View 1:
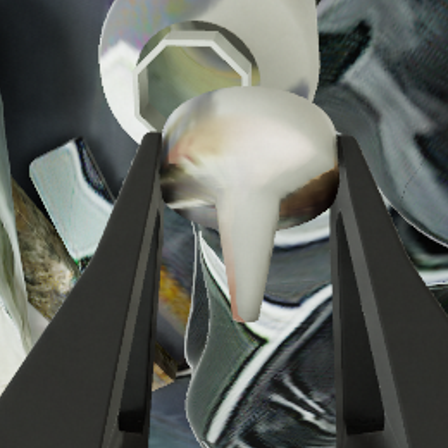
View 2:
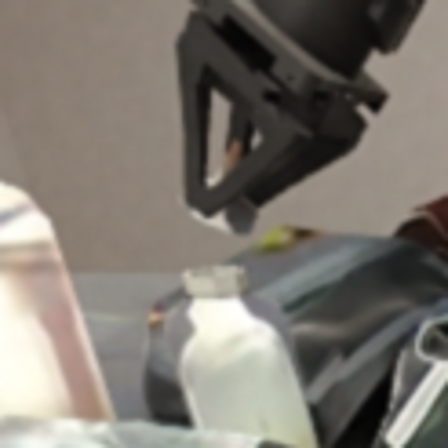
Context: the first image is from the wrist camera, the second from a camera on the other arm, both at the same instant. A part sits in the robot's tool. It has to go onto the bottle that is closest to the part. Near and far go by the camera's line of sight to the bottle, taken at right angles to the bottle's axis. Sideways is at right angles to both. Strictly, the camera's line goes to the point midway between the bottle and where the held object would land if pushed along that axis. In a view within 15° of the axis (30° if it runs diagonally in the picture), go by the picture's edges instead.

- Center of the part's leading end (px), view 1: (249, 139)
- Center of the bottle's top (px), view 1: (189, 96)
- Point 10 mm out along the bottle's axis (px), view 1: (183, 110)
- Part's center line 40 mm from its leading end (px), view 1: (246, 314)
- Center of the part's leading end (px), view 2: (216, 217)
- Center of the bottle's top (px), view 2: (213, 271)
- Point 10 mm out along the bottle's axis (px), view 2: (208, 251)
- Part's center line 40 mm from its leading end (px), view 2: (237, 145)
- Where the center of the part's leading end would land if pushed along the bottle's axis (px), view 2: (228, 266)
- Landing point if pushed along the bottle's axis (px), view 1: (257, 101)

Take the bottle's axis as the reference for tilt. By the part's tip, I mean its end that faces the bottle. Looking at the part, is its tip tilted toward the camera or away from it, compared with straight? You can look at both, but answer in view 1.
toward

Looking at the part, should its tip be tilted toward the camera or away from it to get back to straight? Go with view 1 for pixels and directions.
away

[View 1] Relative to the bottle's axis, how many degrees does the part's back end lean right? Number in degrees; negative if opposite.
+12

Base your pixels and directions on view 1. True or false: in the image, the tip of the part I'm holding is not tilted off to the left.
False

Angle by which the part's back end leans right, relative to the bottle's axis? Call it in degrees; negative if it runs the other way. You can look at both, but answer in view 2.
+29

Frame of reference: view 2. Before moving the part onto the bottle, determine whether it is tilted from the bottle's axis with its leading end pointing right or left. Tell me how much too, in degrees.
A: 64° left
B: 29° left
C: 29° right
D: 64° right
B

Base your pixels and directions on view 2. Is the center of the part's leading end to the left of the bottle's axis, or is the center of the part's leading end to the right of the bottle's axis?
Right

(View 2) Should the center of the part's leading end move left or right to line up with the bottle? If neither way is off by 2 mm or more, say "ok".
Left
